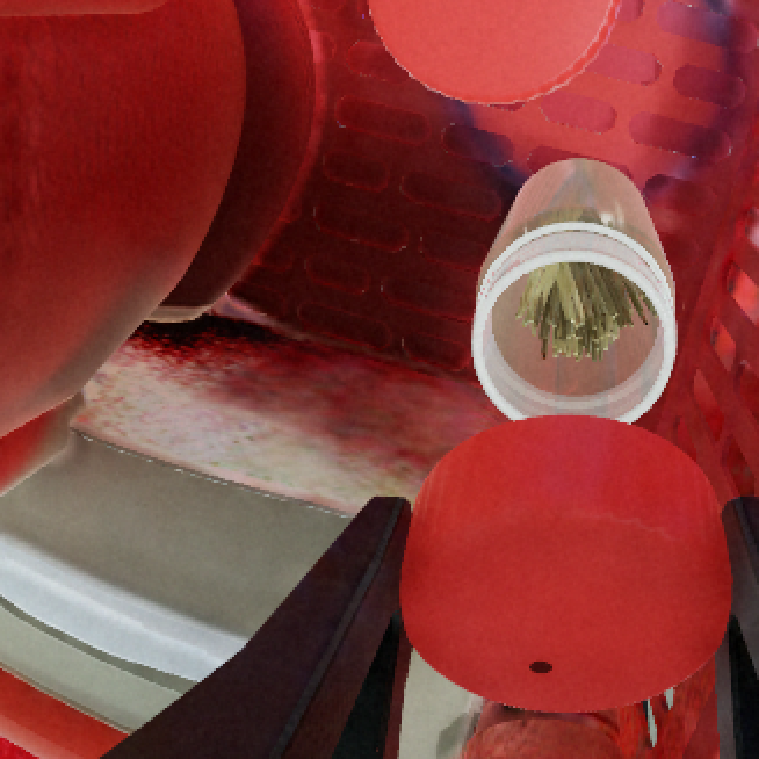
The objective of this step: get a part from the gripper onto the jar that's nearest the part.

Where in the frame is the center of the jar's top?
x=573, y=350
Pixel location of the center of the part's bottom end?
x=566, y=537
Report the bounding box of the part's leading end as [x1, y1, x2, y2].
[412, 413, 721, 632]
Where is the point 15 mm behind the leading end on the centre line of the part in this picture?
x=565, y=618
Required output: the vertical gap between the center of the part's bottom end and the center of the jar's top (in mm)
32.0 mm
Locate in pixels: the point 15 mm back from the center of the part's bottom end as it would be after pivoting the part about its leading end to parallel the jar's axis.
x=563, y=605
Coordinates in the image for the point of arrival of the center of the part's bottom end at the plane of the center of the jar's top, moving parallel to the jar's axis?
x=571, y=432
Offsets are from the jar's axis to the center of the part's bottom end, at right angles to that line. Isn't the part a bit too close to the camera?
No
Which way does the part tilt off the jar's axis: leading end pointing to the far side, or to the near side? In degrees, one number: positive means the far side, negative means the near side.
-8.9
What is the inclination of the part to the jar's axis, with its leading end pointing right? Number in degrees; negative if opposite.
-1.2
